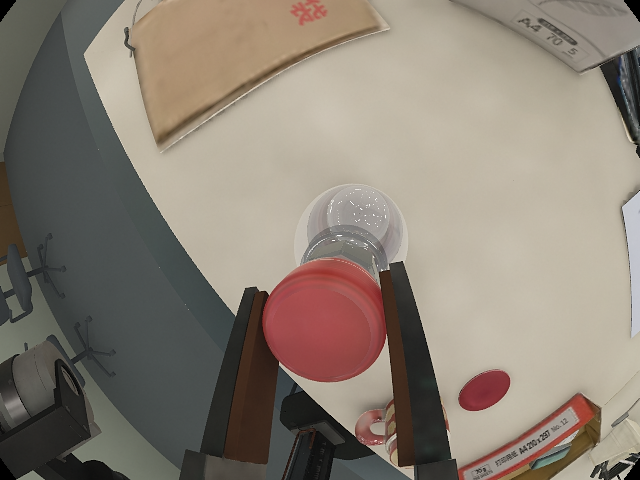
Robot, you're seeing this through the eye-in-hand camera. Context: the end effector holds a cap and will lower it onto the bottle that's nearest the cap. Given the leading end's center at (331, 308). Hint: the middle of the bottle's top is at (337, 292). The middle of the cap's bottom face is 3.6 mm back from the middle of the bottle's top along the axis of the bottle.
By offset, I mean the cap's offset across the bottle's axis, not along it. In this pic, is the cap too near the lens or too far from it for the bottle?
Too far
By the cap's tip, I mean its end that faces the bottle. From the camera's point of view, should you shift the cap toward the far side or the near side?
The near side
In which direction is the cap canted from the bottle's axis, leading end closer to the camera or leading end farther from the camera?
Farther
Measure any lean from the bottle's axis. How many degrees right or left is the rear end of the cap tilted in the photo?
2° left.
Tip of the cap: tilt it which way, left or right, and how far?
2° to the left
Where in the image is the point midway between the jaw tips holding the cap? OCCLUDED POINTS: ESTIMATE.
(326, 297)
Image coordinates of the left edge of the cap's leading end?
(282, 292)
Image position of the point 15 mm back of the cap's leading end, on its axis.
(322, 330)
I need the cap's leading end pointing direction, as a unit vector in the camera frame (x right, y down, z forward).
[0.19, -0.12, 0.97]
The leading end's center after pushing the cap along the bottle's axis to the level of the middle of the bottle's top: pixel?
(333, 303)
